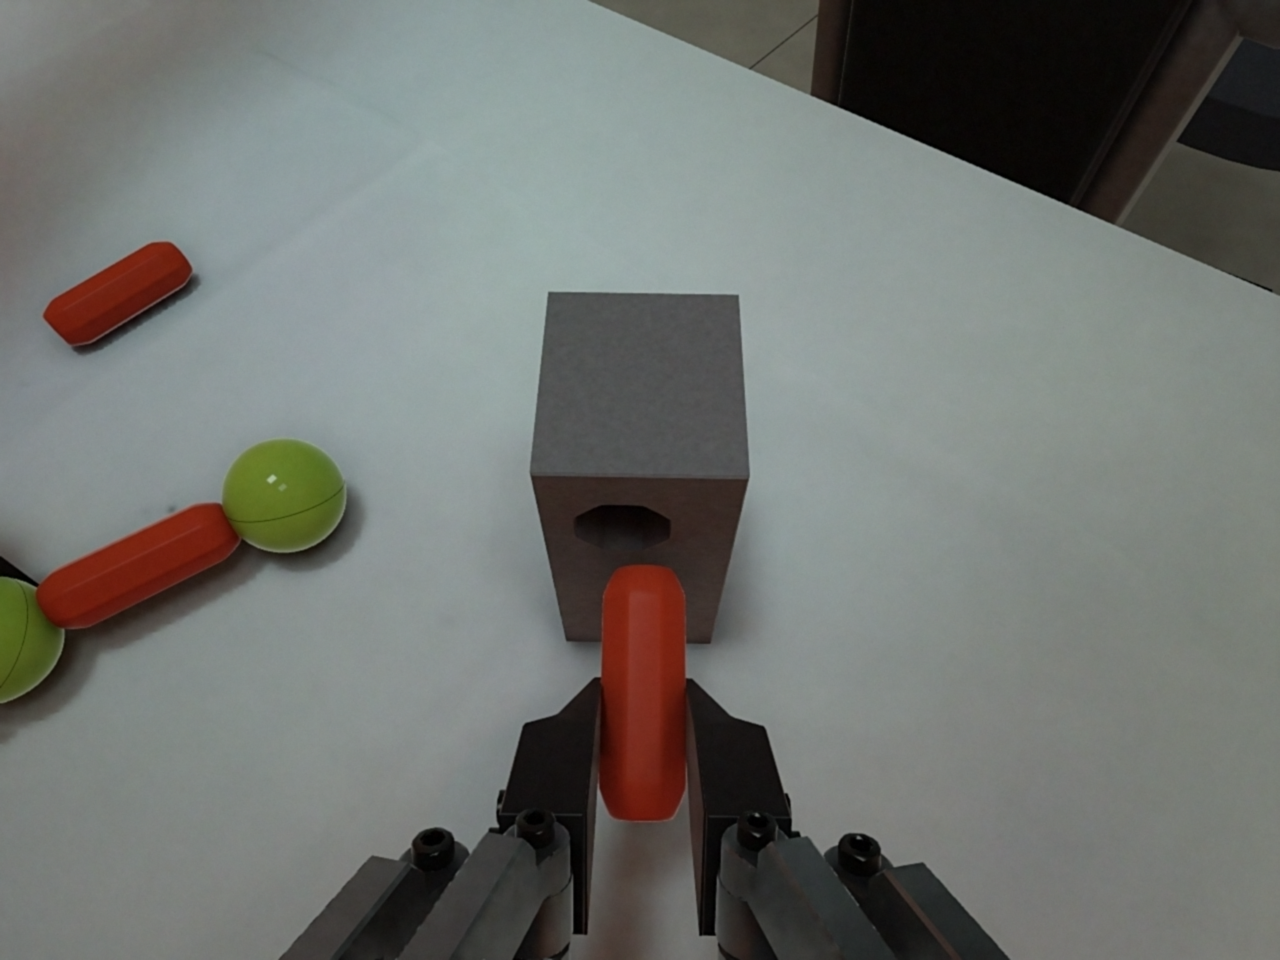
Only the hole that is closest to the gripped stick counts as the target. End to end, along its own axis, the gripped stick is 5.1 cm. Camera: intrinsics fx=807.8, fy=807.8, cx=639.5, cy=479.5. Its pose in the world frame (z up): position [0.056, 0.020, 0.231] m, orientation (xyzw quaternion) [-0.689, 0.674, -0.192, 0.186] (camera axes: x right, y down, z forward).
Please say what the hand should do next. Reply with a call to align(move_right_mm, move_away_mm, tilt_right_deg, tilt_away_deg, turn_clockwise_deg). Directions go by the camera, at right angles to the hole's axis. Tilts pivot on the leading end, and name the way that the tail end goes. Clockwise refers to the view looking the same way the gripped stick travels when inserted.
align(-5.0, -5.9, -1, -12, 0)

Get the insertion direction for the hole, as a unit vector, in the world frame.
[1.00, 0.00, 0.00]

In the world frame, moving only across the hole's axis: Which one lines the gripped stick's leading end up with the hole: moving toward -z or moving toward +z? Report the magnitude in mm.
+z, 5.9 mm

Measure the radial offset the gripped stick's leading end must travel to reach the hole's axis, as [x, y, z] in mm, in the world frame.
[0.0, 5.0, 5.9]

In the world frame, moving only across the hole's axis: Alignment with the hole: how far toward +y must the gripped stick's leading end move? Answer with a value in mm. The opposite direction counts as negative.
5.0

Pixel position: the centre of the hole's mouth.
(622, 528)

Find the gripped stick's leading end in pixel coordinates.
(644, 570)

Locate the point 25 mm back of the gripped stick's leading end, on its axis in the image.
(643, 686)

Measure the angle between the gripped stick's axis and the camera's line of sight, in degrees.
78°

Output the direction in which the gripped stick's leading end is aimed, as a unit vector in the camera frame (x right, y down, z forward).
[0.01, -0.95, 0.32]

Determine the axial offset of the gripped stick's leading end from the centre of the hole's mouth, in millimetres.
7.1 mm

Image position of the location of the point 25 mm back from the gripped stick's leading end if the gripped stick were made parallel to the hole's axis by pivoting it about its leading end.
(642, 681)

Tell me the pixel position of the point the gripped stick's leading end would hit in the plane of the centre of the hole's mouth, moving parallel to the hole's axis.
(644, 541)
